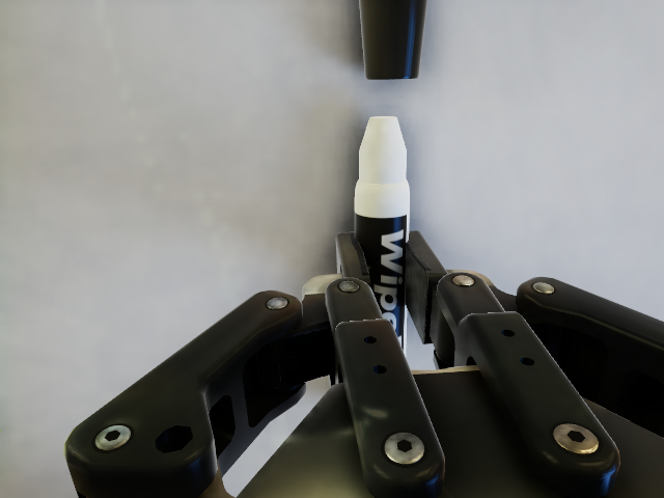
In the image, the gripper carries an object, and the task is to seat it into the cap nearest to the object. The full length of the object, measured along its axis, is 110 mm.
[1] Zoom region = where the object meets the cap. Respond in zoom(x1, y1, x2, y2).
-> zoom(220, 0, 500, 280)
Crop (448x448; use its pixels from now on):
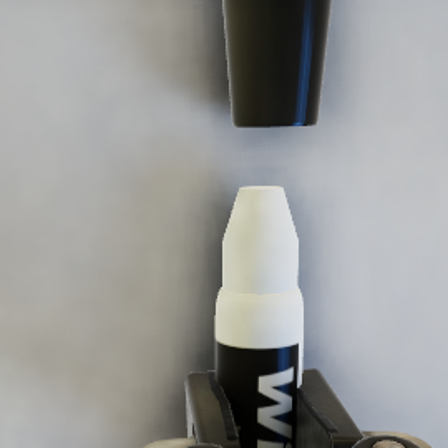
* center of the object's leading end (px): [261, 187]
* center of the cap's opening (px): [274, 123]
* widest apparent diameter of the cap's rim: 82 px
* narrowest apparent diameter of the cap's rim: 2 px
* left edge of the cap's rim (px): [234, 124]
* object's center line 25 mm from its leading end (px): [258, 319]
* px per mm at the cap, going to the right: 5.6
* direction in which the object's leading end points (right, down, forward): [-0.02, -0.95, -0.32]
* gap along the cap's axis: 11.2 mm
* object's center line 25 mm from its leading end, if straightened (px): [259, 318]
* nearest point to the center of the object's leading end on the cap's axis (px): [273, 187]
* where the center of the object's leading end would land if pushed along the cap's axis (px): [262, 124]

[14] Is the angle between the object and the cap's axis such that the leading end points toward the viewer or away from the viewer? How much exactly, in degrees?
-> away, 2 deg

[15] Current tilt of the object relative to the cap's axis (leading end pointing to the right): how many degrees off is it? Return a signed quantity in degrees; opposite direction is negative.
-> 0
